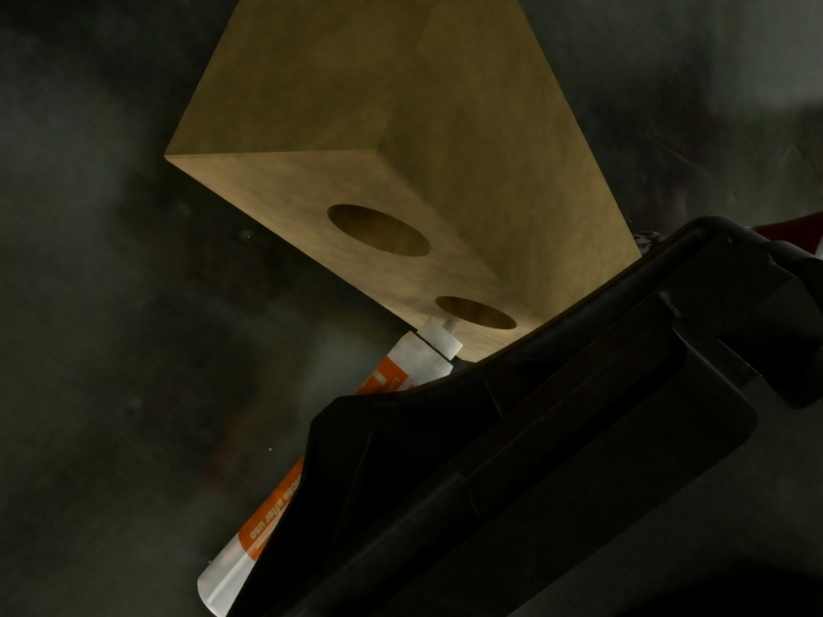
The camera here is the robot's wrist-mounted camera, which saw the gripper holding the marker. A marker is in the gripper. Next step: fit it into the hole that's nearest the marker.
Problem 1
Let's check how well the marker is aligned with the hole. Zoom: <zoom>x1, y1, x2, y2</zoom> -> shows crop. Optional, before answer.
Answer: <zoom>360, 270, 550, 460</zoom>
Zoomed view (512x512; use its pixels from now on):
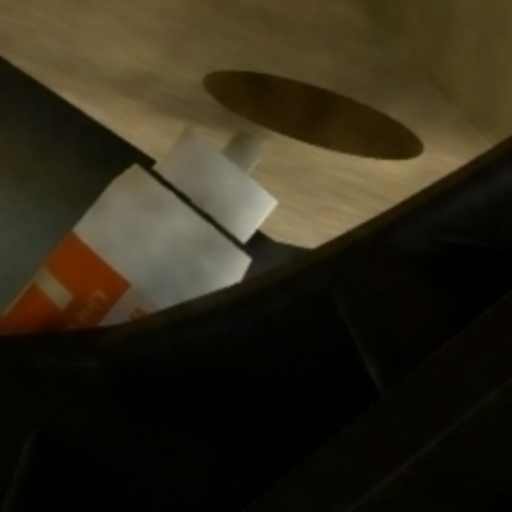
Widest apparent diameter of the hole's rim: 232 px
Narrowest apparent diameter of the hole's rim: 57 px
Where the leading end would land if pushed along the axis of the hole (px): [260, 124]
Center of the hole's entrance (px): [311, 116]

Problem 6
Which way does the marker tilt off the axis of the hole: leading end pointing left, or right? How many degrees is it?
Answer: Right, 21 degrees

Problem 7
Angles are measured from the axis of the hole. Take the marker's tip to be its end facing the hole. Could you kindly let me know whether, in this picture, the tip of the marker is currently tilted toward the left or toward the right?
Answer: The tip is tilted toward the right.

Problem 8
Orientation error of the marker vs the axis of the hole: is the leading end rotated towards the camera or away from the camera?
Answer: Towards

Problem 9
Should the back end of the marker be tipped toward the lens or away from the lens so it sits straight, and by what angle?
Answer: Toward the lens, 9°
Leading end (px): [256, 135]
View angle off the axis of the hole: 76 degrees
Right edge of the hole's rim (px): [422, 153]

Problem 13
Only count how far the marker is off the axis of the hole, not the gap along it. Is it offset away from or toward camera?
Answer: Away
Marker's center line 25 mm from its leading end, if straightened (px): [180, 361]
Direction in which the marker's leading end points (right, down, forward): [0.64, -0.77, 0.03]
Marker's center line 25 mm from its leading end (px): [104, 318]
